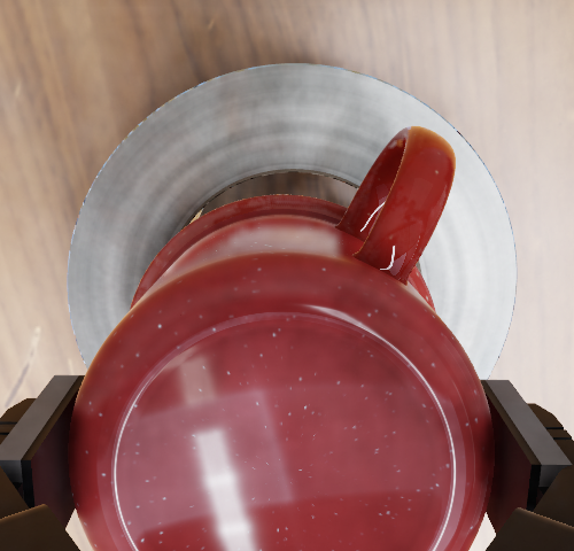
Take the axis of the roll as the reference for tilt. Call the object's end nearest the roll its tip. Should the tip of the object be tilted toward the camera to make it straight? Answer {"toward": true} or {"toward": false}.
{"toward": true}
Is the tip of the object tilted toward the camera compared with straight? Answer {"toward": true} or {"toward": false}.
{"toward": false}
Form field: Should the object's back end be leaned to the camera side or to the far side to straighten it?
The back end should be leaned 4° to the far side.
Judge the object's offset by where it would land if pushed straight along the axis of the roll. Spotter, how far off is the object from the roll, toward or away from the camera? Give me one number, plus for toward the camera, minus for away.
-10.7 mm
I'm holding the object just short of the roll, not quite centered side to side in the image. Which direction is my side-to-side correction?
Rightward.
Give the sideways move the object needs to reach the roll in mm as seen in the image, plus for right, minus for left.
+1.7 mm
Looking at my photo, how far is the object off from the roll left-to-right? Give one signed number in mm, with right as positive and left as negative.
-1.7 mm
